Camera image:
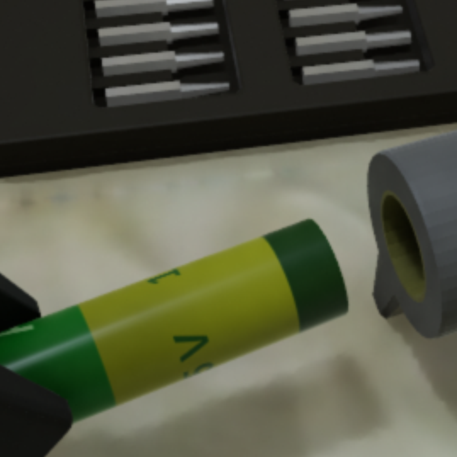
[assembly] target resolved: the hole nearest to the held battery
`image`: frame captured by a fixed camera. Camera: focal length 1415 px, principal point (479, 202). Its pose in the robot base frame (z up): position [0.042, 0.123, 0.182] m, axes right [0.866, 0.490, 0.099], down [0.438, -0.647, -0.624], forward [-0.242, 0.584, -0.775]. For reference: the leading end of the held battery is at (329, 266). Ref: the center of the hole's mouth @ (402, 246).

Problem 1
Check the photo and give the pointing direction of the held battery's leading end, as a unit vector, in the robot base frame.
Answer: [0.53, 0.85, 0.04]
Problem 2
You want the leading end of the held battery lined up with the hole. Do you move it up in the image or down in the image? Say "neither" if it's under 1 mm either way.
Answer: neither
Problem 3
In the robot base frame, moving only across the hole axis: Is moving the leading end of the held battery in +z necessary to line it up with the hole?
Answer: No
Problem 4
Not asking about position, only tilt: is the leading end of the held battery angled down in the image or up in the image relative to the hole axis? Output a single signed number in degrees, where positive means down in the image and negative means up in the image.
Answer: -4.3
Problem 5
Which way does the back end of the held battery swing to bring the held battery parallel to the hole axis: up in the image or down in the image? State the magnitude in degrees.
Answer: 4.3° up
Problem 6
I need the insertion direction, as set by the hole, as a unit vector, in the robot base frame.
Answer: [0.59, 0.81, 0.00]
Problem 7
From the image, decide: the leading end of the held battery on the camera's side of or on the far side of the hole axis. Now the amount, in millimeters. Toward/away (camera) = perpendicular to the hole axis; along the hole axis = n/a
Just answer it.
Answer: 2.3 mm to the camera's side
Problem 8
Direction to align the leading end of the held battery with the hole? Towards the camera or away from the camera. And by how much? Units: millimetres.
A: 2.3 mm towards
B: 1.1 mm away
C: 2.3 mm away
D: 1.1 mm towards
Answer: C
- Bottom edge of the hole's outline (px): (418, 298)
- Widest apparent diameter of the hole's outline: 108 px
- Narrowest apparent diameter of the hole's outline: 30 px
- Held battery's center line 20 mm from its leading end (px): (188, 320)
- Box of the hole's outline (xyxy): [382, 194, 424, 298]
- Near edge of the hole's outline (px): (417, 242)
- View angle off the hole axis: 74.2°
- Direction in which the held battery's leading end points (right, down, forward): [0.88, -0.34, 0.34]
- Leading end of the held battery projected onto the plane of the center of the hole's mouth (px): (406, 243)
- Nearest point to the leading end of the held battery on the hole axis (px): (326, 269)
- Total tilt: 4.3°
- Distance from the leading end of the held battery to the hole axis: 2.3 mm
